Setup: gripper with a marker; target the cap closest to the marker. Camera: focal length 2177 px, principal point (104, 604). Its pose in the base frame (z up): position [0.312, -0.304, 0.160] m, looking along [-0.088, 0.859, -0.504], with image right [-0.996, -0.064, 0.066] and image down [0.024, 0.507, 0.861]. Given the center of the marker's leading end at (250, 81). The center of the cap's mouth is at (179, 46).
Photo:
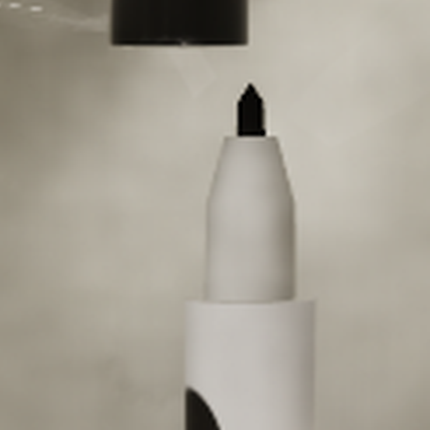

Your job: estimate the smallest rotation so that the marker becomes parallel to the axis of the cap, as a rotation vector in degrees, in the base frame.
[-1, 0, 0]
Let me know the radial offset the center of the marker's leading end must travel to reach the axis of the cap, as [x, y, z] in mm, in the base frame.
[5.7, -1.6, 1.5]
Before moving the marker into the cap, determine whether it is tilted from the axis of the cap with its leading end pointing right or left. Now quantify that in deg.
1° left
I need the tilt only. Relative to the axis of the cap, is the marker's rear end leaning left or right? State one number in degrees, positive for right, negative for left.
1
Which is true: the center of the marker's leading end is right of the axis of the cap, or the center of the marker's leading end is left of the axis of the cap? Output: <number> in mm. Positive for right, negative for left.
5.3
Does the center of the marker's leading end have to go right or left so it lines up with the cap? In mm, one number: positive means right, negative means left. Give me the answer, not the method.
-5.3
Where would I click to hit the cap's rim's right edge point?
(230, 46)
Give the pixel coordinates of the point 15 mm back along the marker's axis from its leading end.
(250, 285)
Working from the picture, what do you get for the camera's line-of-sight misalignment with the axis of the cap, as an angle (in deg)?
89
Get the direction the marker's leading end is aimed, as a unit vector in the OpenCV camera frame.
[-0.01, -0.98, -0.22]
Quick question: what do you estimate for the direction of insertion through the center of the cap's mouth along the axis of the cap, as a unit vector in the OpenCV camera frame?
[0.00, -0.97, -0.24]
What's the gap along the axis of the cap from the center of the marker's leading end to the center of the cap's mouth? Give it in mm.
2.5 mm
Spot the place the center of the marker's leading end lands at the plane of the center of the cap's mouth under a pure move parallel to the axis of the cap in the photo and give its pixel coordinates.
(251, 46)
